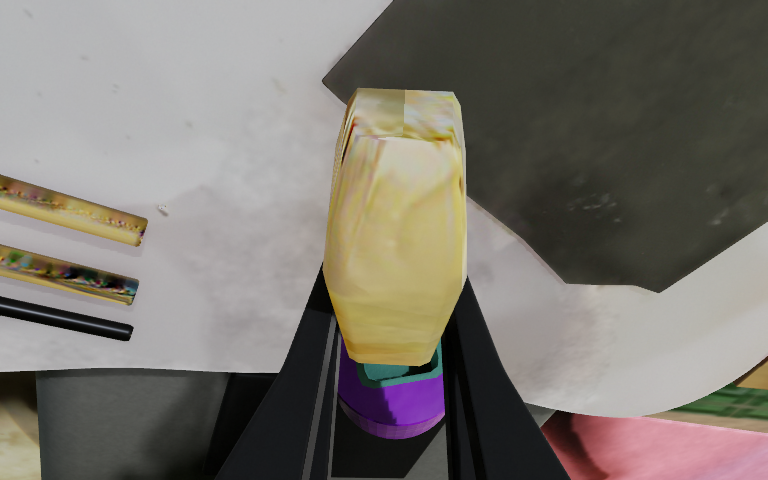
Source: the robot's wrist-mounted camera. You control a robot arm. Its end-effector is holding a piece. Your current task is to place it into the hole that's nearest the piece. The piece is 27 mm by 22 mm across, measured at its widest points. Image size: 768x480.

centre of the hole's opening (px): (398, 346)
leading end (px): (390, 330)
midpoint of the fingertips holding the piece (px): (392, 263)
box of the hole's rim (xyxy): [357, 311, 441, 383]
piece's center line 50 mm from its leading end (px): (393, 278)
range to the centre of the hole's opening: 19.9 cm
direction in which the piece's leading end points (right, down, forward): [0.00, 0.40, 0.92]
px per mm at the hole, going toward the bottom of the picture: 2.6
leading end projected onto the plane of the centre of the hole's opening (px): (389, 354)
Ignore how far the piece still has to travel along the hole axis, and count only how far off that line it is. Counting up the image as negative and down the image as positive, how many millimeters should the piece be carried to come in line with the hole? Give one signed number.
-3.2 mm
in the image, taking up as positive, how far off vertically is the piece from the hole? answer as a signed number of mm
-3.2 mm
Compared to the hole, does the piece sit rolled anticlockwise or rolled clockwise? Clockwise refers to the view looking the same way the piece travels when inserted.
clockwise
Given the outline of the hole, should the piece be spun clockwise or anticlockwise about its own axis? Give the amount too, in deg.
anticlockwise, 13 deg
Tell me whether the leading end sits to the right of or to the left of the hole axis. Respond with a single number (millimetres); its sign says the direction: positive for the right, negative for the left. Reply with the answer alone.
-3.4
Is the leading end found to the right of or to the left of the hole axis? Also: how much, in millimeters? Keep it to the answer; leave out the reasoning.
left, 3.4 mm
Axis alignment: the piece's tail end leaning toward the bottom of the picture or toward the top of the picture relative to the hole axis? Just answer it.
down
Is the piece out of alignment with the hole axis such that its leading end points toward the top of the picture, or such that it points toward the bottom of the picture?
up
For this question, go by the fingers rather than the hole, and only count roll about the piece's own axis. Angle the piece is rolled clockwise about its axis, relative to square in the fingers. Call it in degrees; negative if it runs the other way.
2
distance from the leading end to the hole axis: 4.7 mm
